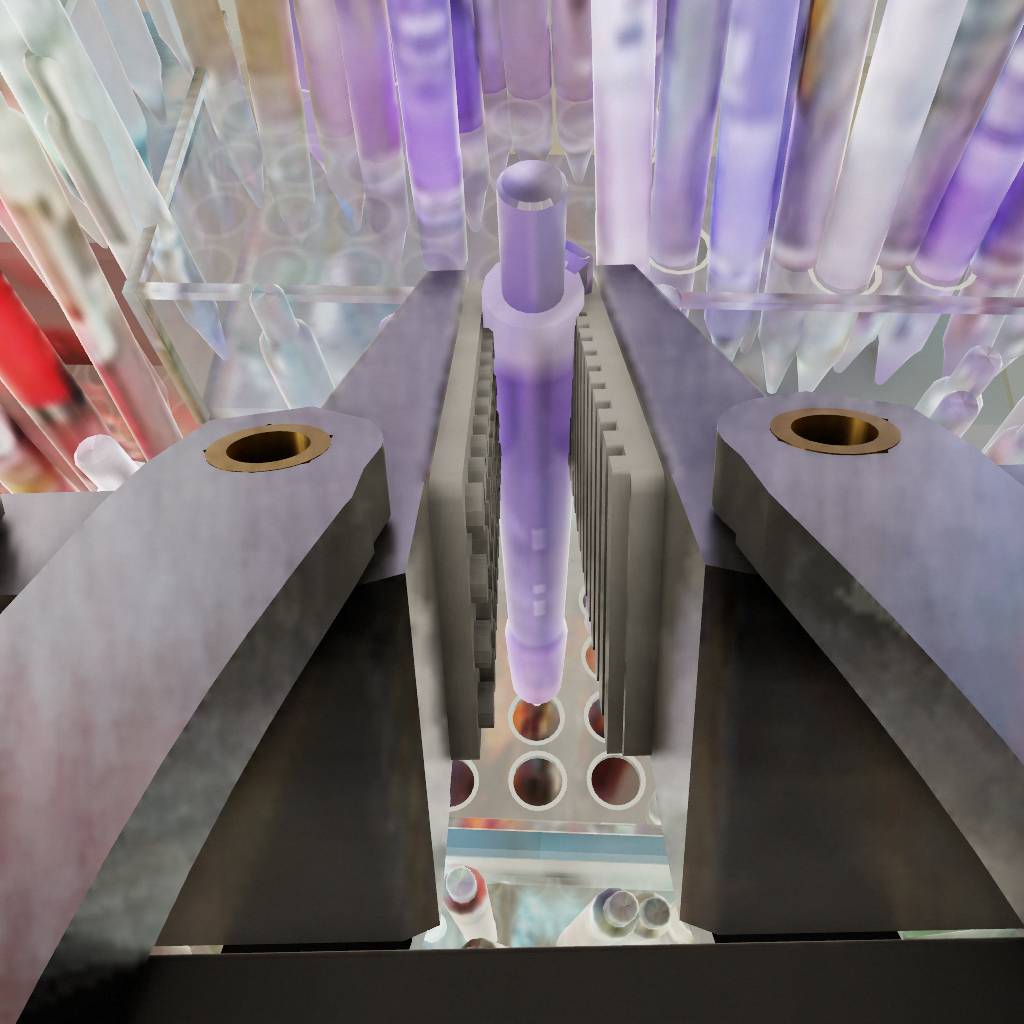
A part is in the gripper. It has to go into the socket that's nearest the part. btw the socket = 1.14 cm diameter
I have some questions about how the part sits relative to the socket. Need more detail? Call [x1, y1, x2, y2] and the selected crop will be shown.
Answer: [500, 640, 630, 770]
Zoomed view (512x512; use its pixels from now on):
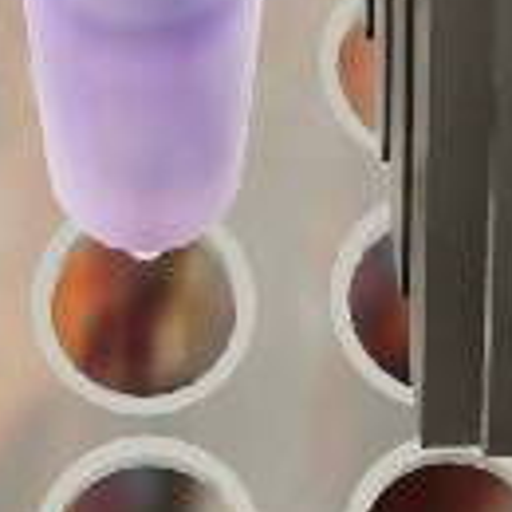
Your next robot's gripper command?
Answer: It's lined up and straight, so slide it straight in.
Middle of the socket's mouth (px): (143, 301)
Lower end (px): (146, 247)
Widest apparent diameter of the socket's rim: 190 px
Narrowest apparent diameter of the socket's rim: 185 px
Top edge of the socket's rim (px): (142, 209)
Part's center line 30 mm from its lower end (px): (144, 66)
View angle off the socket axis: 15 deg
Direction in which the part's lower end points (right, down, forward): [0.03, 0.48, 0.88]
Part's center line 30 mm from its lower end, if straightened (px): (150, 77)
